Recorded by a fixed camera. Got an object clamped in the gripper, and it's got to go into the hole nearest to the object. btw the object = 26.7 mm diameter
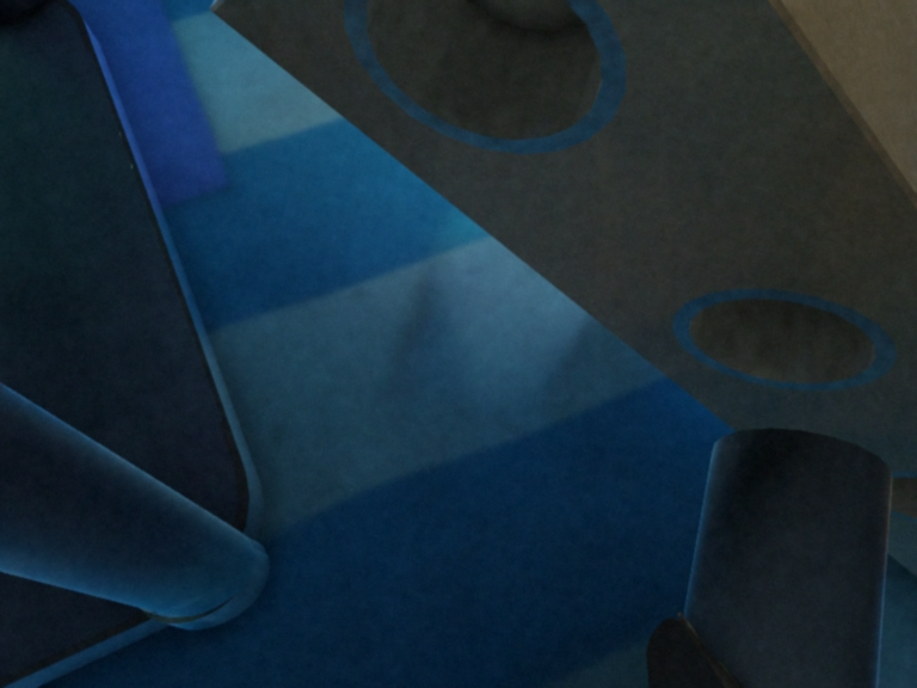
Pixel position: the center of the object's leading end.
(798, 465)

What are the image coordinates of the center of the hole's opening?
(778, 344)

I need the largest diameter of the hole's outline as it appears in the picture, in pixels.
188

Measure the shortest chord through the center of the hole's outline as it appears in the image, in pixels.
80

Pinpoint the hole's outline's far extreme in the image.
(773, 380)

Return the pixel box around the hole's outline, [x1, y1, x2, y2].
[689, 298, 875, 383]

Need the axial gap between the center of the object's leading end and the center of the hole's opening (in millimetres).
18

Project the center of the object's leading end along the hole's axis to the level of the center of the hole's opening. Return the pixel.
(815, 364)

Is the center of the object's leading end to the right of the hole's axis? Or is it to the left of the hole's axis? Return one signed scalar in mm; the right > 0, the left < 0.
6

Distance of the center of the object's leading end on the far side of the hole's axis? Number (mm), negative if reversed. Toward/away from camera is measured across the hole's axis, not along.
5

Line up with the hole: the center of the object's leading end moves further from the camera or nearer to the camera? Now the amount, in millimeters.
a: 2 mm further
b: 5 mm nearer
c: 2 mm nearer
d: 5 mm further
b

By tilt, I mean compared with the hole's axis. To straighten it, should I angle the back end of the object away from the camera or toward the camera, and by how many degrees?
Away from the camera, 3 degrees

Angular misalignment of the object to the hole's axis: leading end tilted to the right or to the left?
left

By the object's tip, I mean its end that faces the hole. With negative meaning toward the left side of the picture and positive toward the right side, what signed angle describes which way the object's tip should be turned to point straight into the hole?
+2°
